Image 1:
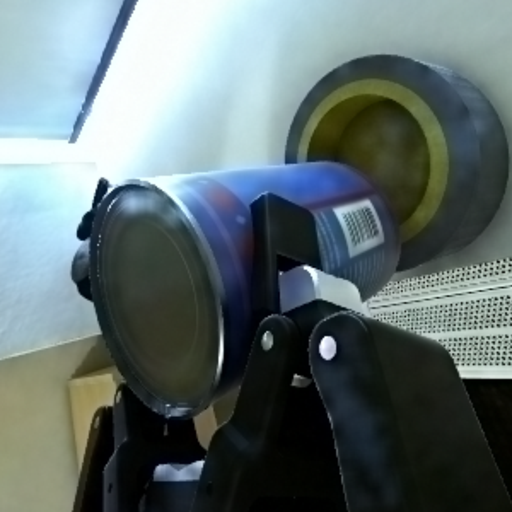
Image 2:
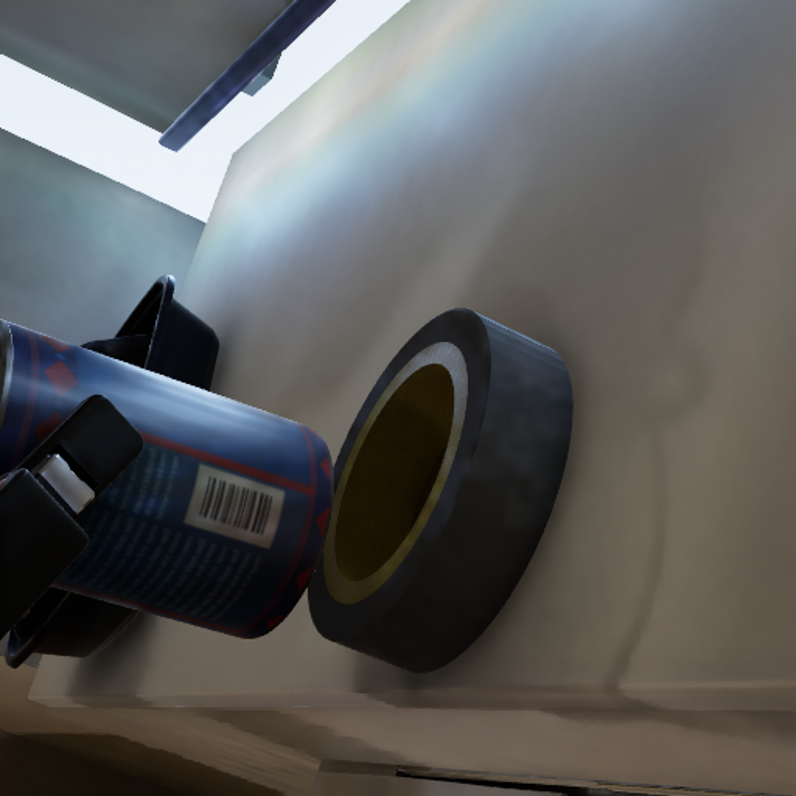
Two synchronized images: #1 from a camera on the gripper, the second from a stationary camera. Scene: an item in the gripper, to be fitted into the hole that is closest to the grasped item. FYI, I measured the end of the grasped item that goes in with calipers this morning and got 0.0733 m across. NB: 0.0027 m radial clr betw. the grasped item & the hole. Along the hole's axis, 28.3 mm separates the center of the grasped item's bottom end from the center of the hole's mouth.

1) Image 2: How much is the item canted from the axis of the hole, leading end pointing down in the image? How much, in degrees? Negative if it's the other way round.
-4
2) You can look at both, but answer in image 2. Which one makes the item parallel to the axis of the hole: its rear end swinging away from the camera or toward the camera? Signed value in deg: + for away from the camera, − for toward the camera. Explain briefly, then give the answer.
If it were straight, the item would be seen about 72° from end-on
It's seen about 63° from end-on
Its rear end leans 72 - 63 = 9° toward the camera, so its leading end points away from the camera
=> 9
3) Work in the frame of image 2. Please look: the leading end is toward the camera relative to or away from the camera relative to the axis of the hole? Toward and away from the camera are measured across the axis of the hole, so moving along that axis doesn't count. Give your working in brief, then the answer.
Image 2: leading end at (275, 531), hole at (392, 471)
Image 1: leading end at (328, 231), hole at (358, 165)
Let g be the gap along the axis, d the offset away from image 2's camera, and s the offset downward in image 2
s ≈ 33.8 mm
In image 2 it looks 27.6 mm out along the axis: 0.94 g + 0.35 d - 0.01 s = 27.6
In image 1 it looks 15.3 mm out along the axis: 0.58 g + 0.8 d - 0.13 s = 15.3
Solving: g = 28.2 mm, d = 4.2 mm
=> Away
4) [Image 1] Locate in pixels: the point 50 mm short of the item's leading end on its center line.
(268, 252)
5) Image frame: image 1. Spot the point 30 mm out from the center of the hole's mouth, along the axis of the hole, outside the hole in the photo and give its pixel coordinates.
(322, 166)
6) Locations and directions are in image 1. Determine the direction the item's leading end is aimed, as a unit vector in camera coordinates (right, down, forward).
[0.72, -0.08, 0.69]
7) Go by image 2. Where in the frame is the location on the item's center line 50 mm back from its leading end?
(141, 490)
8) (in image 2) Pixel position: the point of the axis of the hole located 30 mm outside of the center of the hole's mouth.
(314, 437)
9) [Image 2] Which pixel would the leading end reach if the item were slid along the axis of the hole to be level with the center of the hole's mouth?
(349, 562)
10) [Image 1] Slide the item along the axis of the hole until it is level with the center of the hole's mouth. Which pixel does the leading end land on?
(362, 225)
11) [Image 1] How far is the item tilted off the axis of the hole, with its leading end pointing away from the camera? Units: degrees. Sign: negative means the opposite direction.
9
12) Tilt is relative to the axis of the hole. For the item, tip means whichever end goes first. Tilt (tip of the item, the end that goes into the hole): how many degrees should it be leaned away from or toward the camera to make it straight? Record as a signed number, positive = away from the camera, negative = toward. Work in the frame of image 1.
-9°
